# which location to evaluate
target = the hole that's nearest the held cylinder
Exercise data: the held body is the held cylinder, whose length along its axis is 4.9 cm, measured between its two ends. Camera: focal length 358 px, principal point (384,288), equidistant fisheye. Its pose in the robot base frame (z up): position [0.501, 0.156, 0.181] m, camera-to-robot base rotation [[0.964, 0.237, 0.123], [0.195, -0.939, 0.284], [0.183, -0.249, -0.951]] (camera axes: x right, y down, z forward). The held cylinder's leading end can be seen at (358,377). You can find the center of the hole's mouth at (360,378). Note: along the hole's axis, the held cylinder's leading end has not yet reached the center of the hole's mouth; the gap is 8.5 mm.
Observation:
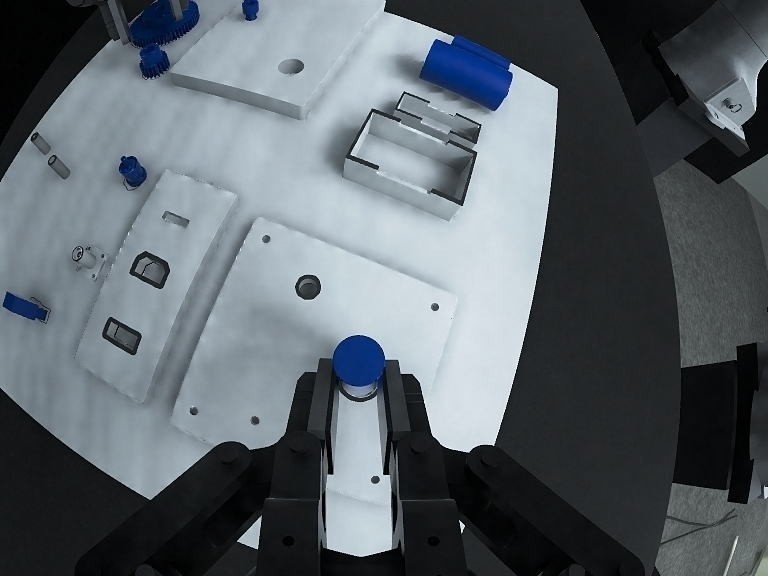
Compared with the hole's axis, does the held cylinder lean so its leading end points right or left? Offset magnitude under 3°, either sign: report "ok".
Right

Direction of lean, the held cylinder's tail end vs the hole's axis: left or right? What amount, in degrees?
Left, 6°

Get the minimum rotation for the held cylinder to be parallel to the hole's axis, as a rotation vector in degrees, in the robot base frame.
[5, 7, 0]

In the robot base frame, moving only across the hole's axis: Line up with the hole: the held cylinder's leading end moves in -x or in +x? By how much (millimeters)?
+x, 1.9 mm

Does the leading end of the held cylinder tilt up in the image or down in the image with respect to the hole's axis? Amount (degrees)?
Down, 6°

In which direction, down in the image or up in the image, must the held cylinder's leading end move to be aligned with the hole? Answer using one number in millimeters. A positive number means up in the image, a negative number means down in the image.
-0.5

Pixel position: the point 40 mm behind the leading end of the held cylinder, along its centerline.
(358,364)

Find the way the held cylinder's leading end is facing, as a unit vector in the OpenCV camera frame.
[-0.07, 0.35, 0.93]

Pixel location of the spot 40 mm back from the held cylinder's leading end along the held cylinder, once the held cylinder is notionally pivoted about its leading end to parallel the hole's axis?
(372,377)

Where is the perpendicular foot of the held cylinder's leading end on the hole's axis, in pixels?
(362,378)
